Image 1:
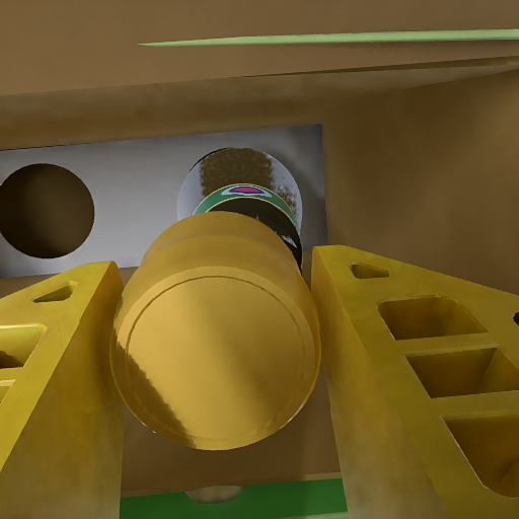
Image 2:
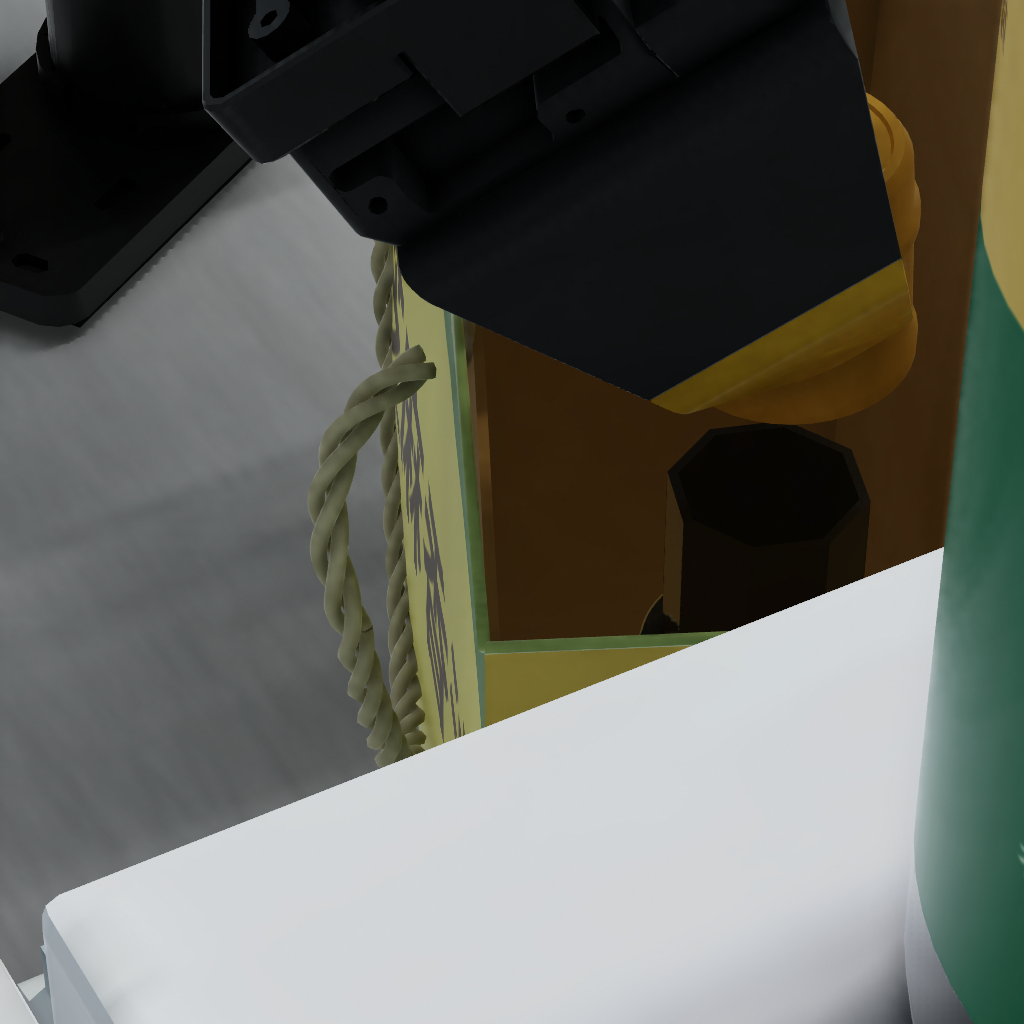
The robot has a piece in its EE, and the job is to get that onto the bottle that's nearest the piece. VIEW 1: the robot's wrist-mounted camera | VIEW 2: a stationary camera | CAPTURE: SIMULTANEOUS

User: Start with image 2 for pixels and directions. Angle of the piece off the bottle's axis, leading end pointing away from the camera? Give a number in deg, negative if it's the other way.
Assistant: 1
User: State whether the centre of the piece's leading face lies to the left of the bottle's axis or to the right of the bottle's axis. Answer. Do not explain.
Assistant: Right
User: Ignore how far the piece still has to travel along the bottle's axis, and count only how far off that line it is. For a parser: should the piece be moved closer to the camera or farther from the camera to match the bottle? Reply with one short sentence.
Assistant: It should be moved closer to the camera.
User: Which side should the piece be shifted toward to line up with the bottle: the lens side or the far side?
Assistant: the lens side
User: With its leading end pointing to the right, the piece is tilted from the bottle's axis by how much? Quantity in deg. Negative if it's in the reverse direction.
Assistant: 3
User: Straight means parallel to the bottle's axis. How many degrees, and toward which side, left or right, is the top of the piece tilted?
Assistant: 3 degrees, left
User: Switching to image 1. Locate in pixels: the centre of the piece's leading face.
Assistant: (219, 291)
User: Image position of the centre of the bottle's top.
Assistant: (248, 279)
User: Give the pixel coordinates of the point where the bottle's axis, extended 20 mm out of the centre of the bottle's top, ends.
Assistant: (251, 302)
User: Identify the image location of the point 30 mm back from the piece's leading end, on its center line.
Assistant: (216, 351)
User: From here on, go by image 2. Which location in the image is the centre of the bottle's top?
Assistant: (768, 485)
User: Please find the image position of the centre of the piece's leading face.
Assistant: (792, 343)
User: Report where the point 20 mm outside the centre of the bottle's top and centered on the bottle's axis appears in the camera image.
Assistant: (775, 375)
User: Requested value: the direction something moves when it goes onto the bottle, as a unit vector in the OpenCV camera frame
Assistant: [0.00, 0.74, 0.67]
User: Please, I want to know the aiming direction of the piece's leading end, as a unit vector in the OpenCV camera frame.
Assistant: [0.06, 0.74, 0.68]
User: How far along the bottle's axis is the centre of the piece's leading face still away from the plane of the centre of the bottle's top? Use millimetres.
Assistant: 20.3 mm
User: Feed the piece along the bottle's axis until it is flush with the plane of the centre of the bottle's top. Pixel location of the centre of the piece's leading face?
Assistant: (785, 455)
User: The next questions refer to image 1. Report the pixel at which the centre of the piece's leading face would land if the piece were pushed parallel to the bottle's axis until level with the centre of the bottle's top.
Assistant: (221, 269)
